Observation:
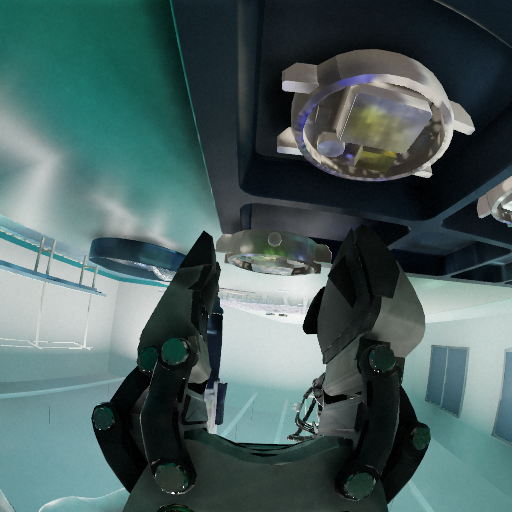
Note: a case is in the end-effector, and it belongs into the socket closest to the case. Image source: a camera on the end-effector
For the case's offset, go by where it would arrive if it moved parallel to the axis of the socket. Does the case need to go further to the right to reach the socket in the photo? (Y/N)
Y
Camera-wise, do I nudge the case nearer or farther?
farther
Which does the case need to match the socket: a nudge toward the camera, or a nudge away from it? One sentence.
It needs a nudge away from the camera.
